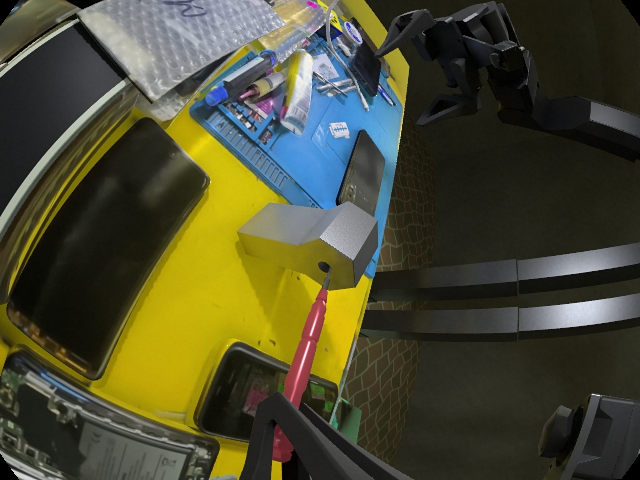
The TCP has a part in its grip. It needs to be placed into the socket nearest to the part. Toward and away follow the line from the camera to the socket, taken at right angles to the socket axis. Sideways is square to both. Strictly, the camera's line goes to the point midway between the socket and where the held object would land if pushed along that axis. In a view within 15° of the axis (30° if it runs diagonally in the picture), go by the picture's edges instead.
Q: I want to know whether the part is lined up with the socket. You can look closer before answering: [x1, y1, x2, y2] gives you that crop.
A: [280, 220, 380, 320]
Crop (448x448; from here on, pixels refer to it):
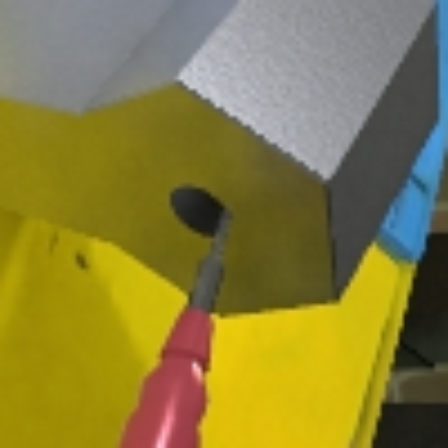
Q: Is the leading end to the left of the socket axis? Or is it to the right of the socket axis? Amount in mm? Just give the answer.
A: 3.1 mm right
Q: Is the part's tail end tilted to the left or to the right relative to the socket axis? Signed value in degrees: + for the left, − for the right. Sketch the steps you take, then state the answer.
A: Leading end at [228, 207]
30 mm back along its center line: [178, 380]
If it were straight, that would be at [125, 356]
The difference has a component of 57.1 px to the right
At about 7.61 px/mm, that's 57.1 / 7.61 = 7.5 mm
Its tail end leans asin(7.5 / 30) = 14° that way, so its leading end points to the left
=> -14
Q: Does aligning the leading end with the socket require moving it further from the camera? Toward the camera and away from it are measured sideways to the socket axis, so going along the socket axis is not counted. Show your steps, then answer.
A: Leading end at [228, 207], socket at [199, 211]
Gap along the axis ≈ 2.6 mm
Pushed straight in, it lands at [236, 195]
Its miss has a component of 34.4 px nearer to the camera
Scale that way ≈ 4.0 px/mm
Offset = 34.4 / 4.0 = 8.6 mm
=> yes
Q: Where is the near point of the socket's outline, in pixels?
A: [211, 194]
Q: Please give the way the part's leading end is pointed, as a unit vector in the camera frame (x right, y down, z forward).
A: [0.25, -0.70, 0.67]
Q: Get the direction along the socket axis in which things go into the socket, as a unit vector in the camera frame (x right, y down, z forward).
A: [0.48, -0.60, 0.64]
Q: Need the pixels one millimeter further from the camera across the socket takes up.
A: 3.8
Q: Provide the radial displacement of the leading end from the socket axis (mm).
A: 9.2
